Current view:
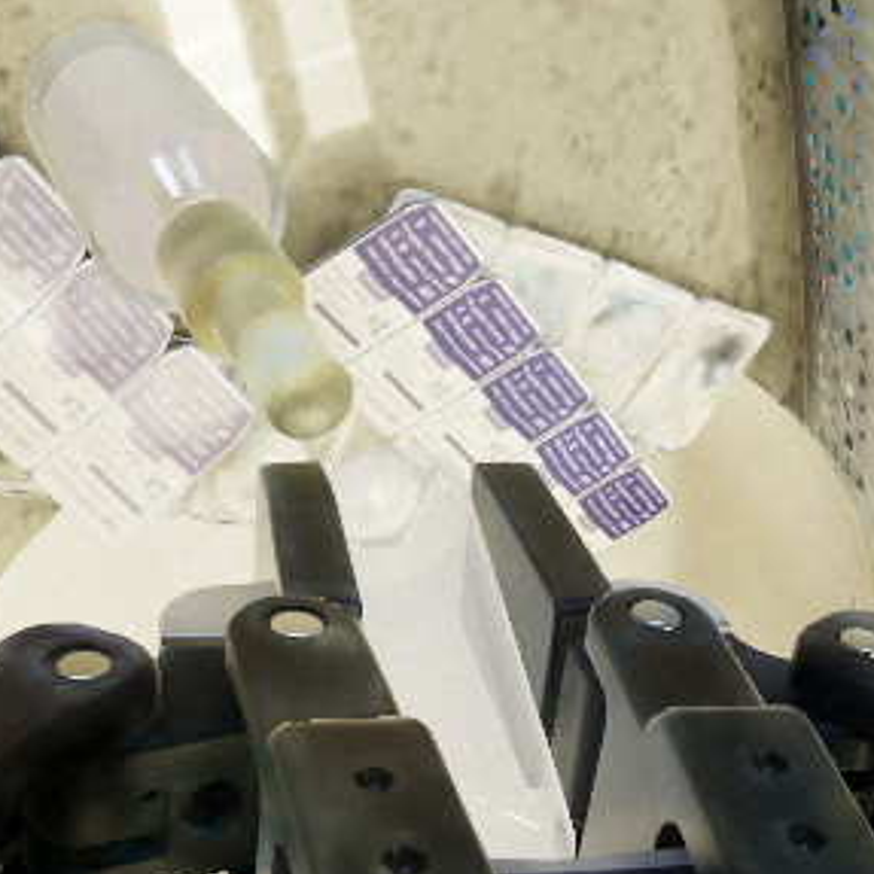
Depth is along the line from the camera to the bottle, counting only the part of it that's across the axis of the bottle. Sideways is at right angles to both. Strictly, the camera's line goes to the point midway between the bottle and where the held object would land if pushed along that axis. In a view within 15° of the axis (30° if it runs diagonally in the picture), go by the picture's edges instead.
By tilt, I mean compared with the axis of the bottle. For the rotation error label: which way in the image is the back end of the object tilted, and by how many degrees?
Left, 12°
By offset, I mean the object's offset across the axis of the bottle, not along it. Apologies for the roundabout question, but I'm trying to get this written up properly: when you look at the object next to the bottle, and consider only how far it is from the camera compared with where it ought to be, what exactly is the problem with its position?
It's too far from the camera
